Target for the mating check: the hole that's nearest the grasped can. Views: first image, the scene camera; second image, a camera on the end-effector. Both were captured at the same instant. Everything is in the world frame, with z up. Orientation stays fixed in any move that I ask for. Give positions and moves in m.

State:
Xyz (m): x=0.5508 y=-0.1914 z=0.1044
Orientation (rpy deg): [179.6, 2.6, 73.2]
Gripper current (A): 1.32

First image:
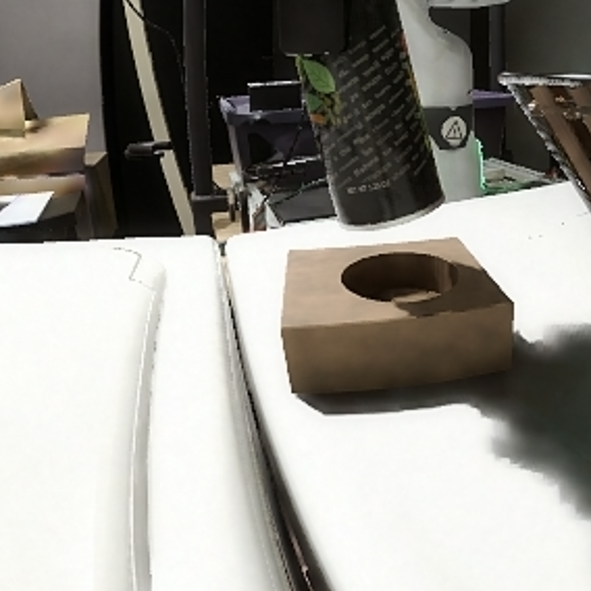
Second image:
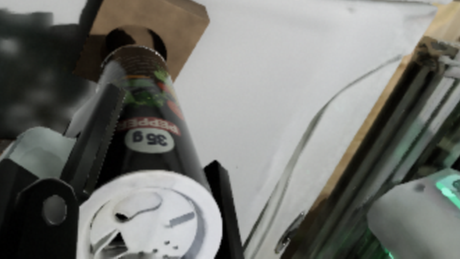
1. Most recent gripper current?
1.32 A
